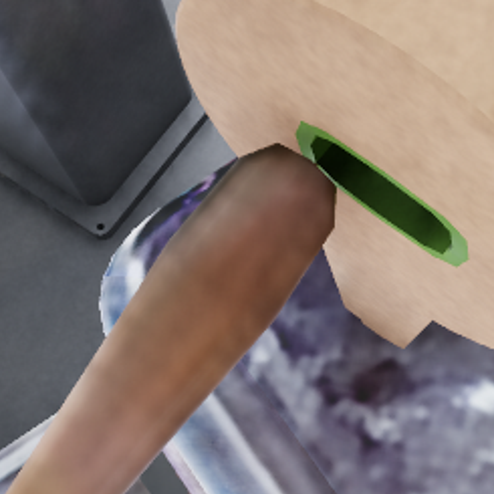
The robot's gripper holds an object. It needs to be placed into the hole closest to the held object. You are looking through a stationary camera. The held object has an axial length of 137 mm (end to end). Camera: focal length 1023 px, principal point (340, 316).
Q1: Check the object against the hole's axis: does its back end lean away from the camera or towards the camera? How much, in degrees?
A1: 16° away

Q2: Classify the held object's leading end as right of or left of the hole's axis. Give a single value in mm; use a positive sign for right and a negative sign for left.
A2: -11.2

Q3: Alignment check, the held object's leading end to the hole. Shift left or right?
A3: right
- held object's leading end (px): (311, 159)
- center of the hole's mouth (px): (380, 195)
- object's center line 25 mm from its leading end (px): (209, 296)
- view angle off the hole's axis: 70°
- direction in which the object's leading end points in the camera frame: [0.60, -0.80, -0.04]
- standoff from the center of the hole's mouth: 2.1 mm
